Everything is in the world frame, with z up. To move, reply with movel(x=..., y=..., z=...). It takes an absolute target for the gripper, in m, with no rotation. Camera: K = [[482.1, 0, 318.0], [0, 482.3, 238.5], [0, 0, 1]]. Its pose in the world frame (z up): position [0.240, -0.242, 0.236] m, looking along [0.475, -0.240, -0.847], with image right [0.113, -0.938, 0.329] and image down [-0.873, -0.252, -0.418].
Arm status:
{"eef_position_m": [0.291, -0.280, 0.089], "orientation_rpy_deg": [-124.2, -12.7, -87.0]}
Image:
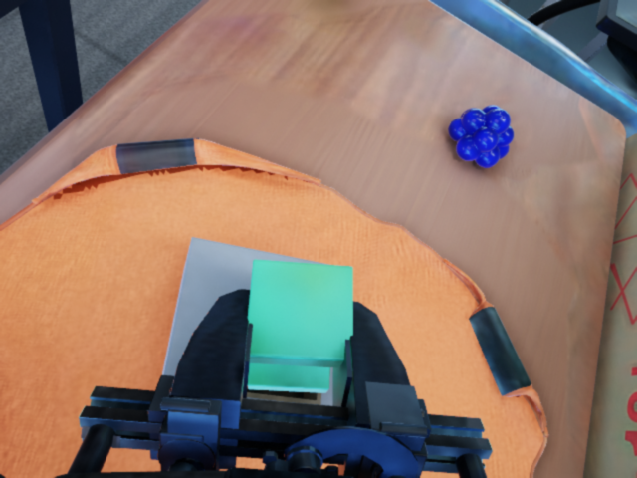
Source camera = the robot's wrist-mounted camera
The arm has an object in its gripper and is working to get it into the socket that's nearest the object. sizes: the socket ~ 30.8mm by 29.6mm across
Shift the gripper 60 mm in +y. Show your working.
Now at [0.291, -0.280, 0.089]
Move by [0.000, 0.060, 0.000]
x: 0.291 + 0.000 = 0.291
y: -0.280 + 0.060 = -0.220
z: 0.089 + 0.000 = 0.089
Answer: movel(x=0.291, y=-0.220, z=0.089)
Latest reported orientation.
[-124.2, -12.7, -87.0]
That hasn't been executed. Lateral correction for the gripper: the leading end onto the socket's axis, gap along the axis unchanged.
movel(x=0.291, y=-0.280, z=0.089)
